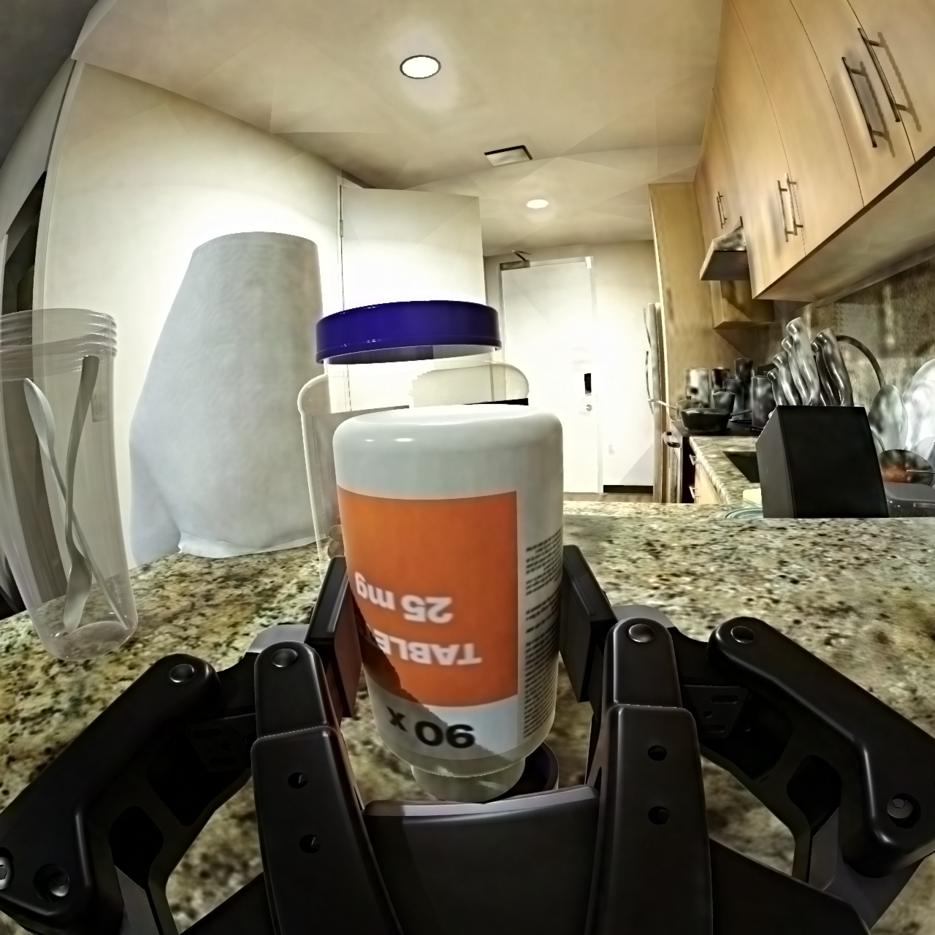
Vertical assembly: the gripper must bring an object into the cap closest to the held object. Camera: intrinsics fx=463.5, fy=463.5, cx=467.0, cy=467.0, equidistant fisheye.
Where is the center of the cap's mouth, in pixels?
[493, 767]

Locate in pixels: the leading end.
[467, 760]

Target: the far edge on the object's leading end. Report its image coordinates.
[466, 723]

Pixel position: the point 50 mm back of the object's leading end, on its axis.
[458, 627]

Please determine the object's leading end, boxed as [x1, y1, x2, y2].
[411, 723, 524, 803]

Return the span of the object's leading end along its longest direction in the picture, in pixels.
114 px

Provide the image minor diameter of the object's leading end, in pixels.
79 px

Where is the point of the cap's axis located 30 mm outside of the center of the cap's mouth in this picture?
[490, 696]

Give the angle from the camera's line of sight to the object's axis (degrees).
42.0°

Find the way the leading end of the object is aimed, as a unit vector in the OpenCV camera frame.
[0.05, 0.98, 0.20]

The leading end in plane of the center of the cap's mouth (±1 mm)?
no

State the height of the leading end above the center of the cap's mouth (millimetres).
4.2 mm

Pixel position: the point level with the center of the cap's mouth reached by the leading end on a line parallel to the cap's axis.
[468, 769]

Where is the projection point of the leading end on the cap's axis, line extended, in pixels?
[493, 758]

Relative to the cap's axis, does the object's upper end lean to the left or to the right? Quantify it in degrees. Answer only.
right, 0.9°

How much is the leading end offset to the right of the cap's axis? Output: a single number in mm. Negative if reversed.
-7.8

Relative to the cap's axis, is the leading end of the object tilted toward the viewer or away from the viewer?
away

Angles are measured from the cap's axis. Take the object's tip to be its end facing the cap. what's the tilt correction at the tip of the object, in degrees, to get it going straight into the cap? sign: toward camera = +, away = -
+2.0°
